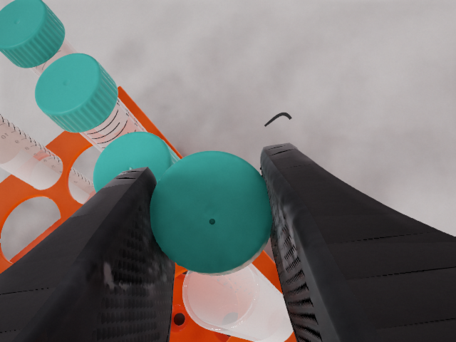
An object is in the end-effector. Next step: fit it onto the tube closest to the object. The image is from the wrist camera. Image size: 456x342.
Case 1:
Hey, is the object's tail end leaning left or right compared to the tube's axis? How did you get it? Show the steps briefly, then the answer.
Leading end at (215, 217)
10 mm back along its center line: (210, 209)
If it were straight, that would be at (199, 199)
The difference has a component of 10.5 px right
At about 5.67 px/mm, that's 10.5 / 5.67 = 1.9 mm
Its tail end leans asin(1.9 / 10) = 11° that way, so its leading end points left
=> Right
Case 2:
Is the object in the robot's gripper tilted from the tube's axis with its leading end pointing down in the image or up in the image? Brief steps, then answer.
Leading end at (215, 217)
10 mm back along its center line: (210, 209)
If it were straight, that would be at (199, 199)
The difference has a component of 10.4 px down in the image
At about 5.57 px/mm, that's 10.4 / 5.57 = 1.9 mm
Its tail end leans asin(1.9 / 10) = 11° that way, so its leading end points up in the image
=> Up
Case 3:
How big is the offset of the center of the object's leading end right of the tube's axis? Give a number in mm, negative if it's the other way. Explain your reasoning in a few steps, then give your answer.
Leading end at (215, 217), tube at (220, 288)
Gap along the axis ≈ 13.3 mm
Pushed straight on, it lands at (233, 236)
Its miss has a component of 12.9 px right
Scale that way ≈ 4.58 px/mm
Offset = 12.9 / 4.58 = 2.8 mm
=> 2.8
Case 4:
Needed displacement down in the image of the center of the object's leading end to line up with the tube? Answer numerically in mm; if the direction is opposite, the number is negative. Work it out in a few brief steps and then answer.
Leading end at (215, 217), tube at (220, 288)
Gap along the axis ≈ 13.3 mm
Pushed straight on, it lands at (233, 236)
Its miss has a component of 51.3 px up in the image
Scale that way ≈ 4.7 px/mm
Offset = 51.3 / 4.7 = 10.9 mm
=> 10.9
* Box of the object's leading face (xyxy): [160, 163, 272, 275]
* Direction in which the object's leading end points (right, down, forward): [0.07, 0.23, 0.97]
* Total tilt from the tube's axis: 15°
